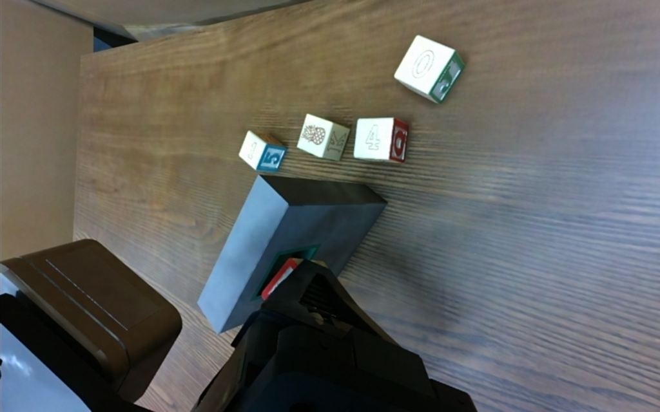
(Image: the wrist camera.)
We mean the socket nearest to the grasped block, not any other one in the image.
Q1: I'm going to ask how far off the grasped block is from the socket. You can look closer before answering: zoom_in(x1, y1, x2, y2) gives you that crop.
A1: zoom_in(200, 200, 330, 330)
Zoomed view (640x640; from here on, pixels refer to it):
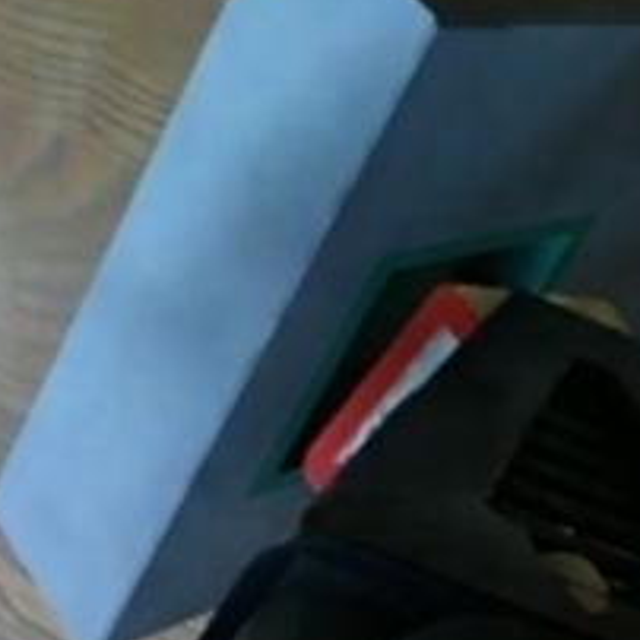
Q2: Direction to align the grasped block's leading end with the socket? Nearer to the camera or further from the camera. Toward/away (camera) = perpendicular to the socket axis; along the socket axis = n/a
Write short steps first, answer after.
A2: Leading end at (457, 374), socket at (430, 349)
Gap along the axis ≈ 12.1 mm
Pushed straight in, it lands at (398, 306)
Its miss has a component of 53.6 px nearer to the camera
Scale that way ≈ 3.26 px/mm
Offset = 53.6 / 3.26 = 16.4 mm
=> further
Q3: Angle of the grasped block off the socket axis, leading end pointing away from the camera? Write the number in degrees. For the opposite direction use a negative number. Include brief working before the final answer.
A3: If it were straight, the grasped block would be seen about 67° from end-on
It's seen about 62° from end-on
Its back end leans 67 - 62 = 5° nearer to the camera, so its leading end points further from the camera
=> 5
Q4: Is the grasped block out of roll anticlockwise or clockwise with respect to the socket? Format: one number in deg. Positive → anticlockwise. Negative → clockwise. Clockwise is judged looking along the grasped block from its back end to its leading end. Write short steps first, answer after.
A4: Across its leading end, its midline runs from (389, 459) to (528, 285)
Matched to the socket, that would run from (404, 457) to (513, 285)
So it's rolled about 10° clockwise
=> -10
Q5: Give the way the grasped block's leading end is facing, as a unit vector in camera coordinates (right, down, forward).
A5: [-0.57, -0.61, 0.56]
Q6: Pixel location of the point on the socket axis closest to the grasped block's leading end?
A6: (486, 414)
